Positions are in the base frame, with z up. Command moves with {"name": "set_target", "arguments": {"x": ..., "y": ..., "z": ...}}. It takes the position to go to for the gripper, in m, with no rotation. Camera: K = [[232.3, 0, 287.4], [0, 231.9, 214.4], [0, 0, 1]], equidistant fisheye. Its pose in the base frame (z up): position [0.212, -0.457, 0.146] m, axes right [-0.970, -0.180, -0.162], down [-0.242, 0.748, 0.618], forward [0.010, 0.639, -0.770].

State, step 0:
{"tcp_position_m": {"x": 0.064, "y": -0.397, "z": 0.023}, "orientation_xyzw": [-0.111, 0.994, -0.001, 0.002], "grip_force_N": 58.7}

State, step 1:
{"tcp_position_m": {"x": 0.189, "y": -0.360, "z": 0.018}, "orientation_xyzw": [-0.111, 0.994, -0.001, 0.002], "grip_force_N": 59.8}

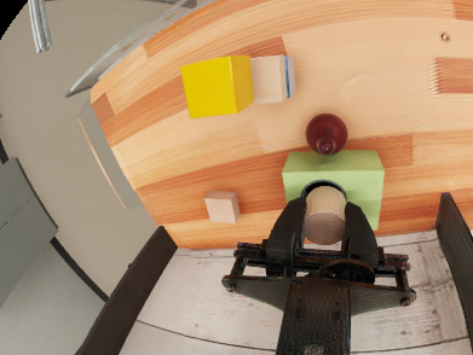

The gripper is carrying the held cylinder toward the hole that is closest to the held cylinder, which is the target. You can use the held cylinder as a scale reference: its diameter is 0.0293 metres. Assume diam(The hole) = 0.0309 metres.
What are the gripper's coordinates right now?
{"x": 0.189, "y": -0.360, "z": 0.018}
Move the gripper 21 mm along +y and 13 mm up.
{"name": "set_target", "arguments": {"x": 0.189, "y": -0.339, "z": 0.031}}
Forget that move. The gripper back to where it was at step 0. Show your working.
Now at {"x": 0.189, "y": -0.360, "z": 0.018}
Move by {"x": -0.125, "y": -0.037, "z": 0.005}
x: 0.189 - 0.125 = 0.064
y: -0.360 - 0.037 = -0.397
z: 0.018 + 0.005 = 0.023
Answer: {"name": "set_target", "arguments": {"x": 0.064, "y": -0.397, "z": 0.023}}
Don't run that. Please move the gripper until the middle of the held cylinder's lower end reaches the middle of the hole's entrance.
{"name": "set_target", "arguments": {"x": 0.191, "y": -0.361, "z": 0.017}}
